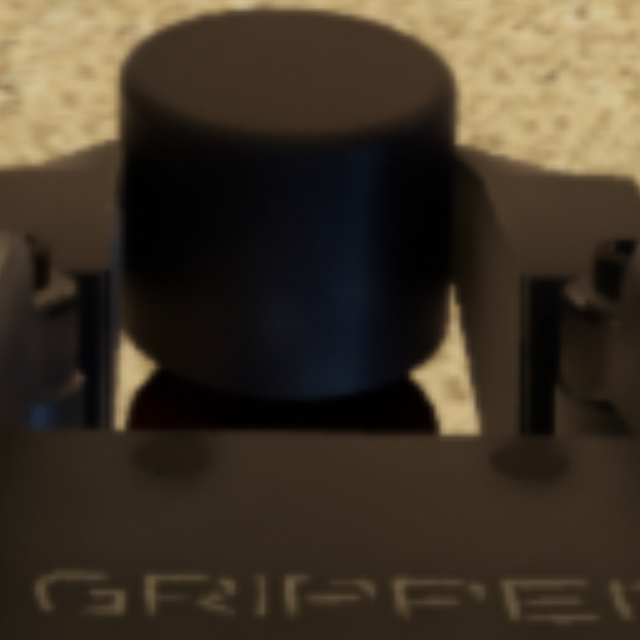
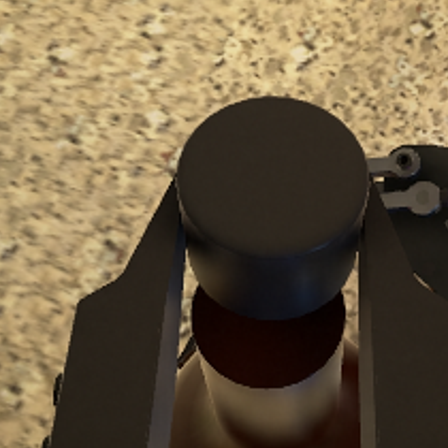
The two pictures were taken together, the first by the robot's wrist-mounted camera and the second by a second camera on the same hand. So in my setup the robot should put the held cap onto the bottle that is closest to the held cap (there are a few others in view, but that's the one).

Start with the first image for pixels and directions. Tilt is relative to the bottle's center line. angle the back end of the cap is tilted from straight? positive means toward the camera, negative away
-5°
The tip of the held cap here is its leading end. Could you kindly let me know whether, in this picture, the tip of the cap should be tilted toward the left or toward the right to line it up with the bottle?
The tip should be tilted toward the right.
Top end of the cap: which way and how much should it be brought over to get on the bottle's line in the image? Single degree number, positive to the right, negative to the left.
-2°
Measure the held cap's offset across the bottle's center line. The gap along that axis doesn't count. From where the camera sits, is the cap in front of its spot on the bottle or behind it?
behind
